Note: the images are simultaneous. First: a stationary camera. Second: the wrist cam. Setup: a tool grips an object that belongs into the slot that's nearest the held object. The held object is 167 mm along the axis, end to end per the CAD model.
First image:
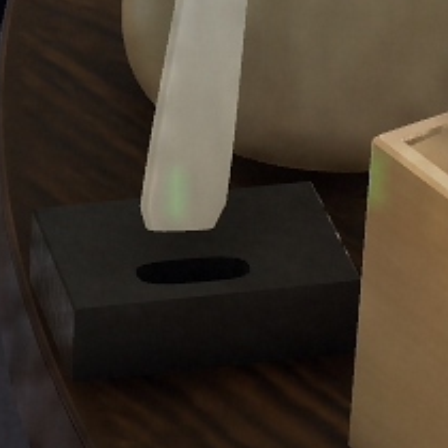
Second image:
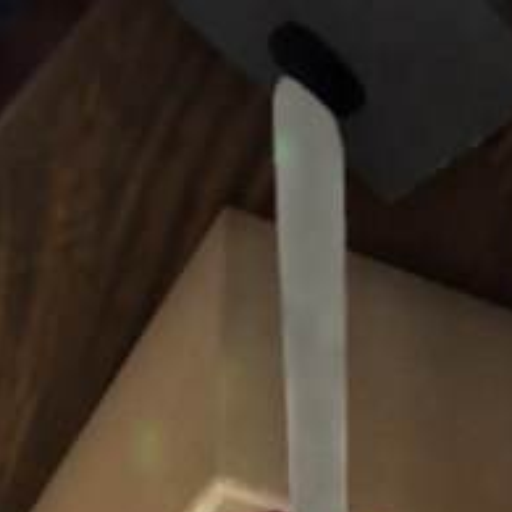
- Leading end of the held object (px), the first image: (180, 226)
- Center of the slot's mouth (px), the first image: (193, 270)
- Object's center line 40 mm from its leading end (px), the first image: (207, 25)
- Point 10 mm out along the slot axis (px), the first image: (195, 221)
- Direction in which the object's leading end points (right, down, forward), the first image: [-0.10, 0.82, 0.57]
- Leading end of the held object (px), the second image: (307, 101)
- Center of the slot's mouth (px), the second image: (317, 71)
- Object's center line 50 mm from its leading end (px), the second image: (315, 381)
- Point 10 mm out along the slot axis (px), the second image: (318, 117)
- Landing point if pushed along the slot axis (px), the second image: (307, 59)
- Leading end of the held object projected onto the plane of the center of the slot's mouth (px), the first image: (177, 271)
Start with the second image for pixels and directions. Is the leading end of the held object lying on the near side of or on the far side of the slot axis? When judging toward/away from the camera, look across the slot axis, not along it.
Near side
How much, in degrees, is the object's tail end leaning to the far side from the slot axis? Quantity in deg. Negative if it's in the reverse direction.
4.0
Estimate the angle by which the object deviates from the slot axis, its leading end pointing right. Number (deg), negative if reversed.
-1.0
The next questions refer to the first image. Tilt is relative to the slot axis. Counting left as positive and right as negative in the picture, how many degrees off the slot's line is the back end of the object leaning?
-4.0°
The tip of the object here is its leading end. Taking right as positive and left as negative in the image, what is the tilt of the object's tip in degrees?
-4.0°
